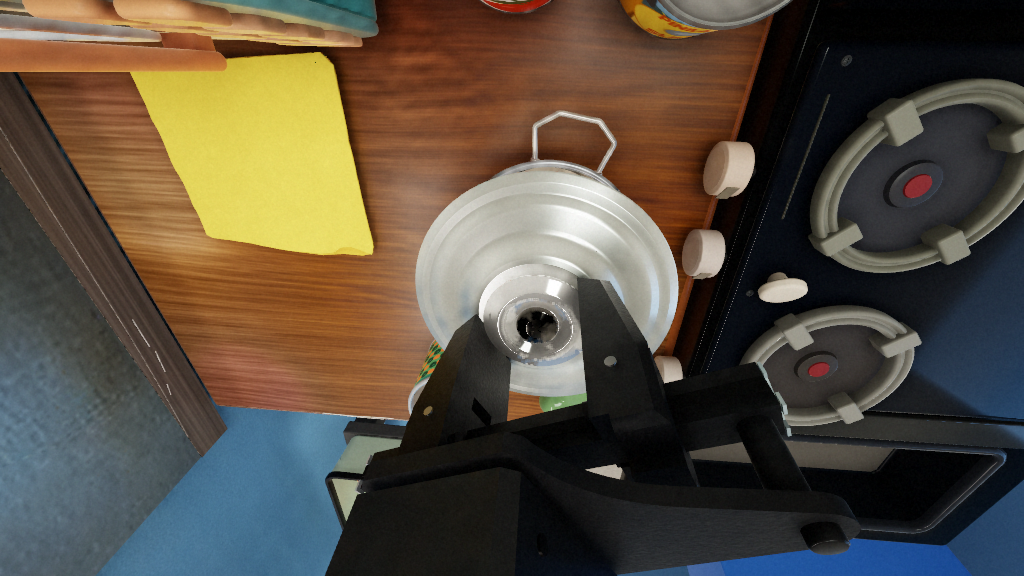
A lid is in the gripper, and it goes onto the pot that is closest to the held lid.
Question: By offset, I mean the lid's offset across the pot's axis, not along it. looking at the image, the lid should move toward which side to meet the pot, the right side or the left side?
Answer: the right side
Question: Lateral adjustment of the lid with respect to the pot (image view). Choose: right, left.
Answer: Right
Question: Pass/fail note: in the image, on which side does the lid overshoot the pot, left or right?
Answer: Left
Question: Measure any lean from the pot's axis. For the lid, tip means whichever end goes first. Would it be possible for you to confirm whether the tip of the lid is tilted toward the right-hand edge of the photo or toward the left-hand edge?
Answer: It is tilted toward the right-hand edge.
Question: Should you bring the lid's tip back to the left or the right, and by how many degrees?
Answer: The left, 4°
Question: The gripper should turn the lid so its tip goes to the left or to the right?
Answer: So the tip goes to the left.
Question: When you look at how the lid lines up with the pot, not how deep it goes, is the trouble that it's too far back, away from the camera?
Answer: No
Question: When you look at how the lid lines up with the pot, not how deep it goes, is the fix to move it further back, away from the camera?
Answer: Yes
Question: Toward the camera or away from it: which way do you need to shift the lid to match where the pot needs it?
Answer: Away
